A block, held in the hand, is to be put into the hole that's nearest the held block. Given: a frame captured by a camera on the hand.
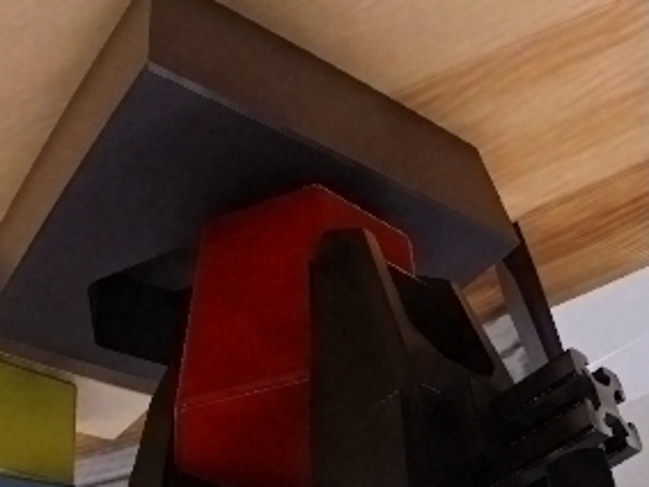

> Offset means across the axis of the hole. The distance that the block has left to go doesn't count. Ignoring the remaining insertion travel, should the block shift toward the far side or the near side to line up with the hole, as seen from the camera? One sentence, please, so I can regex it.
It should shift toward the far side.
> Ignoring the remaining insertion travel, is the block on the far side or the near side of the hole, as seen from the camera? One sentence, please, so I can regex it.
It is on the near side.
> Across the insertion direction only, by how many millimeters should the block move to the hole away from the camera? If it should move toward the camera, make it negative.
+20.2 mm
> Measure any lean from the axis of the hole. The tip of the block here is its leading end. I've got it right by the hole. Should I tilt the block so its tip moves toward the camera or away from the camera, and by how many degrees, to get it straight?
Tip toward the camera, 5°
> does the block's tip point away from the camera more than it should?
yes
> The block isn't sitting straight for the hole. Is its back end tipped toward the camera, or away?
Toward
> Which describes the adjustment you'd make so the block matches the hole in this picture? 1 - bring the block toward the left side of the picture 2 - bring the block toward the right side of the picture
1
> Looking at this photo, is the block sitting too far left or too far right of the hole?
It's sitting too far right.
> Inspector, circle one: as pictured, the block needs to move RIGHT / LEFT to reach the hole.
Left
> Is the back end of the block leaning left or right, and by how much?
Left, 8°
